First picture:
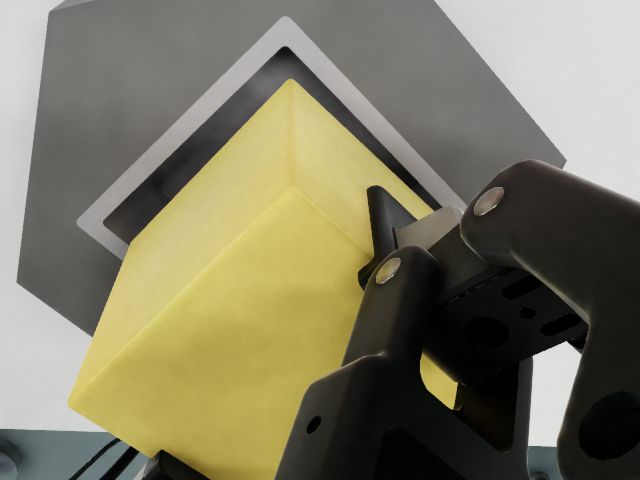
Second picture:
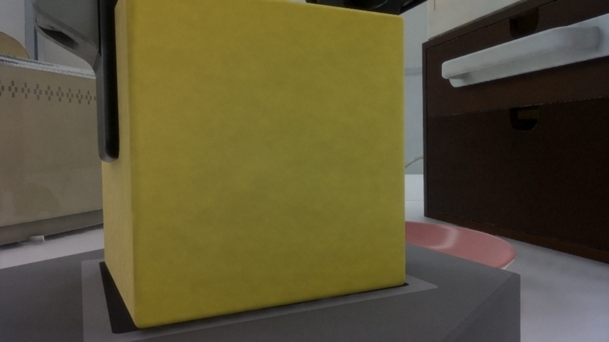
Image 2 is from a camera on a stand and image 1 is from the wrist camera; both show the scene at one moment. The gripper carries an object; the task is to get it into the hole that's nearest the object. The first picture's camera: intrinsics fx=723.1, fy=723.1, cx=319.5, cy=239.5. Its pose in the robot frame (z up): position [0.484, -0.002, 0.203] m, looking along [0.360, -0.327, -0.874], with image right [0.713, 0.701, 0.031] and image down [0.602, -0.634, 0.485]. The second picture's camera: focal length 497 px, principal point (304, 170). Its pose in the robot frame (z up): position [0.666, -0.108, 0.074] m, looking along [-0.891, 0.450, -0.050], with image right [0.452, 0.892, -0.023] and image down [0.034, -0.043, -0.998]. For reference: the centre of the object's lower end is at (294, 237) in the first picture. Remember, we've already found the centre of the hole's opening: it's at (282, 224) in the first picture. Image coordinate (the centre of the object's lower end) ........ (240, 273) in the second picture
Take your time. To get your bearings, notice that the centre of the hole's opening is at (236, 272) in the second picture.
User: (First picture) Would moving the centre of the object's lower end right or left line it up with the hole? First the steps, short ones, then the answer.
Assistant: Leading end at (294, 237), hole at (282, 224)
Gap along the axis ≈ 0.6 mm
Pushed straight in, it lands at (294, 236)
Its miss has a component of 12.0 px right
Scale that way ≈ 3.92 px/mm
Offset = 12.0 / 3.92 = 3.1 mm
So: left
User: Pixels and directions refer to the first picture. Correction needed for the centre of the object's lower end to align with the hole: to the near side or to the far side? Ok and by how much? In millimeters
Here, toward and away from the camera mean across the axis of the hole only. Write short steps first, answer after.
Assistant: The first picture: leading end at (294, 237), hole at (282, 224)
The second picture: leading end at (240, 273), hole at (236, 272)
Let g be the gap along the axis, d the offset away from the first picture's camera, and s the offset to the right in the first picture
s ≈ 3.1 mm
In the first picture it looks 3.2 mm out along the axis: 0.47 g + 0.88 d - 0.02 s = 3.2
In the second picture it looks -0.5 mm out along the axis: 0.97 g - 0.21 d - 0.12 s = -0.5
Solving: g = 0.6 mm, d = 3.4 mm
So: 3.4 mm to the near side
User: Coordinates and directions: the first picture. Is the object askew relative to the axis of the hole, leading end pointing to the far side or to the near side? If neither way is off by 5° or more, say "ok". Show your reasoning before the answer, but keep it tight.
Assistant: Leading end at (294, 237)
50 mm back along its center line: (296, 358)
If it were straight, that would be at (294, 360)
The difference has a component of 2.2 px to the near side
At about 4.07 px/mm, that's 2.2 / 4.07 = 0.5 mm
Its tail end leans asin(0.5 / 50) = 1° that way, so its leading end points to the far side
So: ok
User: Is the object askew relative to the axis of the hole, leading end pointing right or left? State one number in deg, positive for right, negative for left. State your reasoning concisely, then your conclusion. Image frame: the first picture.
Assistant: Leading end at (294, 237)
50 mm back along its center line: (296, 358)
If it were straight, that would be at (294, 360)
The difference has a component of 1.8 px right
At about 5.12 px/mm, that's 1.8 / 5.12 = 0.4 mm
Its tail end leans asin(0.4 / 50) = 0° that way
So: 0
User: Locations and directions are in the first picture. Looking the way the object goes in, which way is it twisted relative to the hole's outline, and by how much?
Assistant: Counterclockwise, 2°
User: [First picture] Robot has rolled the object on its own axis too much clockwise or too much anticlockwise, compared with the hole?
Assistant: anticlockwise
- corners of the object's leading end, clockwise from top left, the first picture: (290, 75), (457, 232), (297, 367), (129, 242)
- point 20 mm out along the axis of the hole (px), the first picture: (281, 265)
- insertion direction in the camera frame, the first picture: [-0.03, -0.49, 0.87]
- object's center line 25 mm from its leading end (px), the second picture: (238, 176)
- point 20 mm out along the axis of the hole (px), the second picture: (234, 196)
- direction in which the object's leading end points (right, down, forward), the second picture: [0.01, 1.00, 0.04]
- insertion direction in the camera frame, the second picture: [0.02, 1.00, 0.05]
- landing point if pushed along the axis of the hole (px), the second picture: (240, 276)
